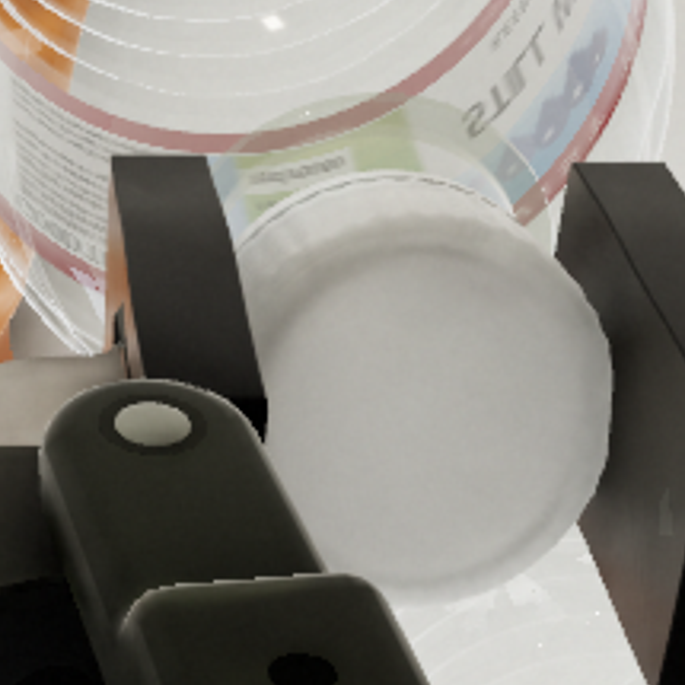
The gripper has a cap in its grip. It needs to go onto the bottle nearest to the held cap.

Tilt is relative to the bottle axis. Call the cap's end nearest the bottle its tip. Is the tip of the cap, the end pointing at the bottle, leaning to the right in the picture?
No
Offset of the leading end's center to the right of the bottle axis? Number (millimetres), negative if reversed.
0
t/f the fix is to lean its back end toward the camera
false
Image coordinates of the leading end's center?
(380, 365)
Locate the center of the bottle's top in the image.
(362, 278)
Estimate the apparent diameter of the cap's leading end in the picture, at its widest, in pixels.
393 px
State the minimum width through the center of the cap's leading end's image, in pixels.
372 px
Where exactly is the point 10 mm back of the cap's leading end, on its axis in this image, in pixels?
(405, 404)
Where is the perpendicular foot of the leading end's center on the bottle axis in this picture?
(386, 365)
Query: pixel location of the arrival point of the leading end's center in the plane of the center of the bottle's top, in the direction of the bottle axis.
(356, 278)
